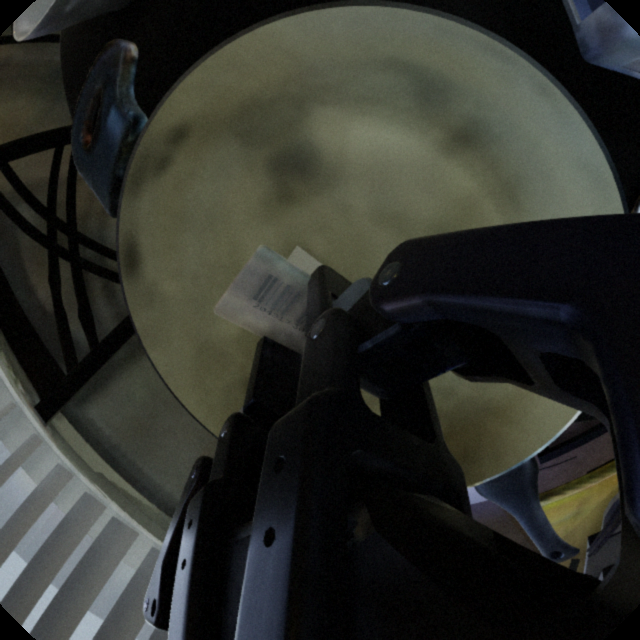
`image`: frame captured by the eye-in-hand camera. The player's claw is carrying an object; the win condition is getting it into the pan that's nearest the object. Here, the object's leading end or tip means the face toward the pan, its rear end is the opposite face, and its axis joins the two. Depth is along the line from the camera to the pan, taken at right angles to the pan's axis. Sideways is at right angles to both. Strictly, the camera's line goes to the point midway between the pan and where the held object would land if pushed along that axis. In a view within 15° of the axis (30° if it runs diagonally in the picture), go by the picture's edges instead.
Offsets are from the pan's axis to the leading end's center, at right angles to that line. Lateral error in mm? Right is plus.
-8 mm

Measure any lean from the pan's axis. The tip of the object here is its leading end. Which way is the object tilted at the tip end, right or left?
Left

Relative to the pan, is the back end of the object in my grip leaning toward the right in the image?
Yes

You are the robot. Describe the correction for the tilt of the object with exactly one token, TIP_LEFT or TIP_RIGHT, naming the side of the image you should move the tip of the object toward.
TIP_RIGHT

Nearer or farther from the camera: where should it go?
farther

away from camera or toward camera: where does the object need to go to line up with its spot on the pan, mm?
away from camera, 10 mm

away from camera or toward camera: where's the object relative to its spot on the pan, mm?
toward camera, 10 mm
